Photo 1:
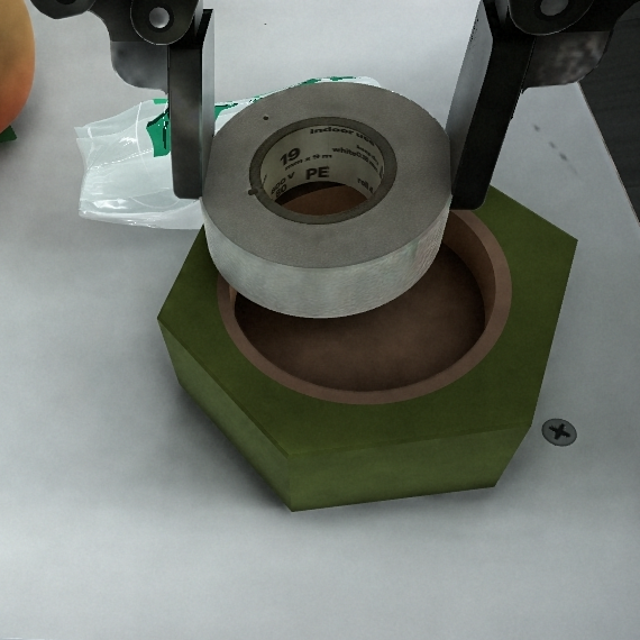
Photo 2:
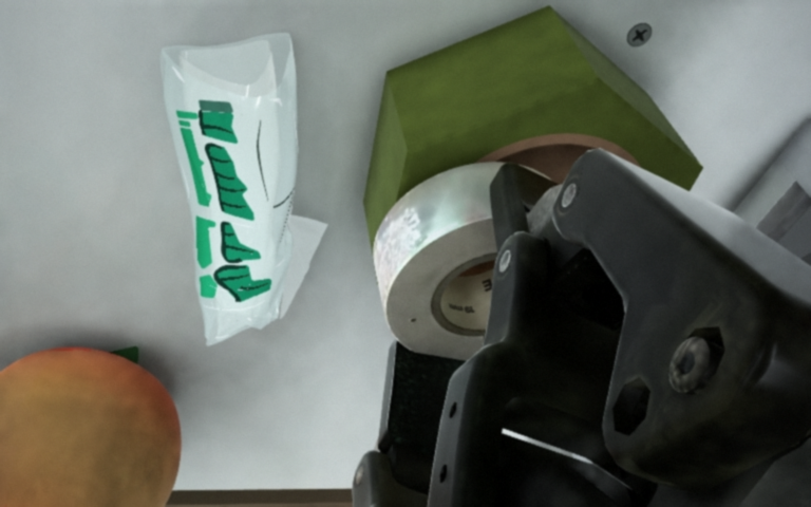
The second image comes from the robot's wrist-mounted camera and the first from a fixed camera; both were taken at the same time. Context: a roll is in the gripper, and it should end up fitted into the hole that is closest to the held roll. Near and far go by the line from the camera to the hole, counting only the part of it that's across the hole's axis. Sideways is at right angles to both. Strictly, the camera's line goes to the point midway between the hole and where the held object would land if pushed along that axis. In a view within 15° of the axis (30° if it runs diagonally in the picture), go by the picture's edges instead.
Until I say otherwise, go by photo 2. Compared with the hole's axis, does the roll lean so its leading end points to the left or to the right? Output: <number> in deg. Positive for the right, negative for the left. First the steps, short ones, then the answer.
Leading end at (472, 242)
10 mm back along its center line: (481, 268)
If it were straight, that would be at (480, 268)
The difference has a component of 0.8 px to the right
At about 3.85 px/mm, that's 0.8 / 3.85 = 0.2 mm
Its rear end leans asin(0.2 / 10) = 1° that way, so its leading end points to the left
=> -1
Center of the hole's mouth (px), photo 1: (355, 279)
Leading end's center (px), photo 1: (319, 222)
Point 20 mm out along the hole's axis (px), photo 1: (359, 226)
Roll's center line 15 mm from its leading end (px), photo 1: (320, 182)
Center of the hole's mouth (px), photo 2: (535, 229)
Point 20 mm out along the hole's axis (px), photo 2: (558, 283)
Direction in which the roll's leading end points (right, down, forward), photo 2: [-0.17, -0.69, 0.70]
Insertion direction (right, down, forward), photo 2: [-0.16, -0.70, 0.70]
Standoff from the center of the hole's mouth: 1.1 mm
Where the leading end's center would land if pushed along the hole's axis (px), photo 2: (471, 239)
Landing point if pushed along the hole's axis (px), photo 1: (319, 225)
